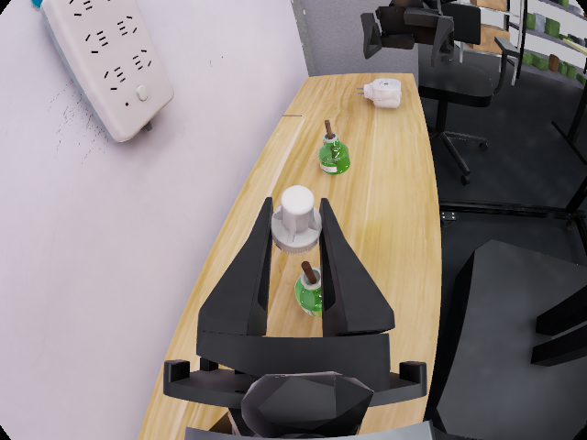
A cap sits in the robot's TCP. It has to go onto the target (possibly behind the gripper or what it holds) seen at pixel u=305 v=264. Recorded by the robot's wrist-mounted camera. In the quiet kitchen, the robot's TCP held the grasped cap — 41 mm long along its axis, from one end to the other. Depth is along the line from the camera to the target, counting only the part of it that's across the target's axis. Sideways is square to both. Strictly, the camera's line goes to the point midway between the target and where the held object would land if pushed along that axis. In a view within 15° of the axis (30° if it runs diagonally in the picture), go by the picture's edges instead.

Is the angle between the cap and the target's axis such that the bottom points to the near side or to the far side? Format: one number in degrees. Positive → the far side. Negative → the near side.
18

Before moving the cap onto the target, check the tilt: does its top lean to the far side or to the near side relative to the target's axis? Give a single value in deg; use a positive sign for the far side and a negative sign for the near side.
-18

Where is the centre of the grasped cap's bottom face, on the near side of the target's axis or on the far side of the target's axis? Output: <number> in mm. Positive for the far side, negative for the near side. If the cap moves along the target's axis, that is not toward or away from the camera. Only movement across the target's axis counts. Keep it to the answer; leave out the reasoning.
-6.8

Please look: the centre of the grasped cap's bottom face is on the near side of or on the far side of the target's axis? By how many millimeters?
6.8 mm to the near side

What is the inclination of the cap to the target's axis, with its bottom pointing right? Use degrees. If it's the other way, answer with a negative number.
-9
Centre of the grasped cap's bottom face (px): [295, 231]
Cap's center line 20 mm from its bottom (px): [296, 217]
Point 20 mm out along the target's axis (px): [299, 252]
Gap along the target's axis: 54.5 mm
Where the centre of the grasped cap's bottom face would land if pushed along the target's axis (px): [313, 269]
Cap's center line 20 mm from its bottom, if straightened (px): [286, 210]
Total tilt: 20°
